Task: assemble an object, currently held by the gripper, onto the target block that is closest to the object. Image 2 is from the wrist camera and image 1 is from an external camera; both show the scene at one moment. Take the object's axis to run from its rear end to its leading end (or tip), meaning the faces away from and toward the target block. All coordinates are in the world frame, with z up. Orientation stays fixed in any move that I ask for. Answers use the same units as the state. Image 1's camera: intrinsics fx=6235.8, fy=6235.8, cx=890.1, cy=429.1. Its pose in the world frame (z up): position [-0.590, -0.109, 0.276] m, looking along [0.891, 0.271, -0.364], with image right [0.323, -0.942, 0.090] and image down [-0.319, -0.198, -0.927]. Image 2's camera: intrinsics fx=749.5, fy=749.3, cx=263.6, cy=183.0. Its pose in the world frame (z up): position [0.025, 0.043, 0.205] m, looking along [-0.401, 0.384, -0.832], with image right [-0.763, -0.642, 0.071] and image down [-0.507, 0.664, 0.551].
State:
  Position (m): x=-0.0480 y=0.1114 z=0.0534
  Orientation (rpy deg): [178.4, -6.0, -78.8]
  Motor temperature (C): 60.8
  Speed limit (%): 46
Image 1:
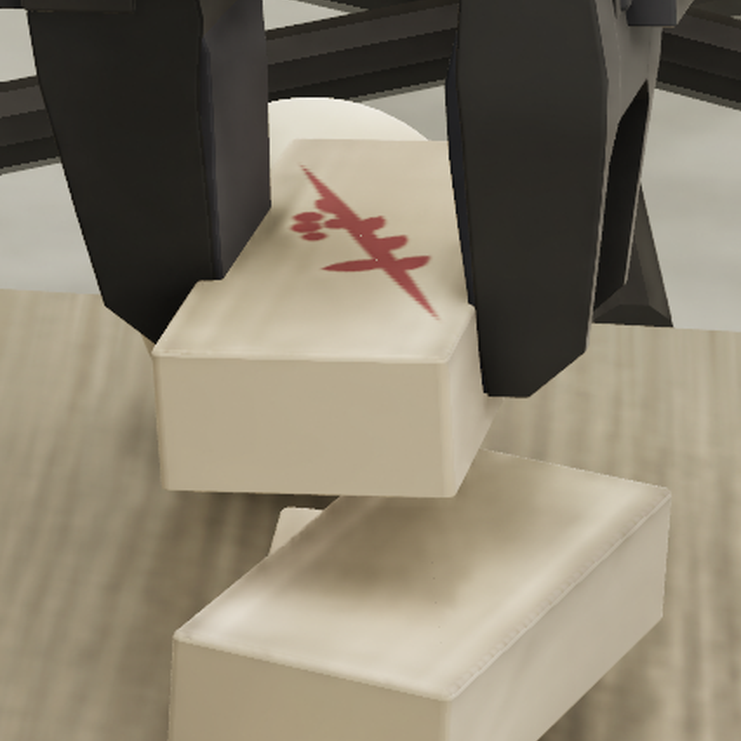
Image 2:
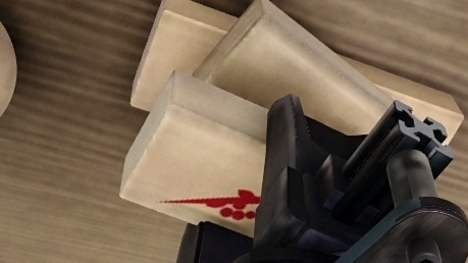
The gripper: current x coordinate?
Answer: -0.0480 m
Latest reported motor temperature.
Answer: 60.8 C
